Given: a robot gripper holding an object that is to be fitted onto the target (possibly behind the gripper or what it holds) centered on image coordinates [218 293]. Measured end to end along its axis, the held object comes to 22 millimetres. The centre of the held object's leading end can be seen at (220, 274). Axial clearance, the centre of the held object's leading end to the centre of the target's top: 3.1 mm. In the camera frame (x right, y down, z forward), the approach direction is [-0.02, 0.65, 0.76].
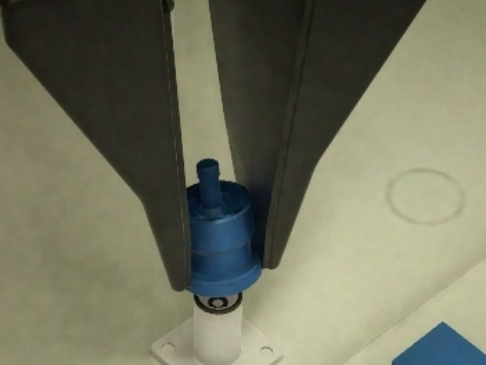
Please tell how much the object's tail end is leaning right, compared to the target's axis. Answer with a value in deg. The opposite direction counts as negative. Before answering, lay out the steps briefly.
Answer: Leading end at (220, 274)
20 mm back along its center line: (208, 175)
If it were straight, that would be at (222, 191)
The difference has a component of 14.3 px left
At about 6.14 px/mm, that's 14.3 / 6.14 = 2.3 mm
Its tail end leans asin(2.3 / 20) = 7° that way, so its leading end points right
So: -7
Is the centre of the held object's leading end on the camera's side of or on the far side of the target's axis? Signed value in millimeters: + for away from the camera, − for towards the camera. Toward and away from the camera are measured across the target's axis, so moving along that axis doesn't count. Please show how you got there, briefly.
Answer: Leading end at (220, 274), target at (218, 293)
Gap along the axis ≈ 3.1 mm
Pushed straight on, it lands at (220, 286)
Its miss has a component of 8.0 px away from the camera
Scale that way ≈ 4.37 px/mm
Offset = 8.0 / 4.37 = 1.8 mm
So: 1.8
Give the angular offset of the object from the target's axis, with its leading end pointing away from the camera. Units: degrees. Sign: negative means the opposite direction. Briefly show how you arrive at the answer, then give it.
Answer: Leading end at (220, 274)
20 mm back along its center line: (208, 175)
If it were straight, that would be at (222, 191)
The difference has a component of 19.2 px away from the camera
At about 4.36 px/mm, that's 19.2 / 4.36 = 4.4 mm
Its tail end leans asin(4.4 / 20) = 13° that way, so its leading end points towards the camera
So: -13
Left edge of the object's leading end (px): (177, 277)
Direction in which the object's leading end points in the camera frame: [0.10, 0.80, 0.59]
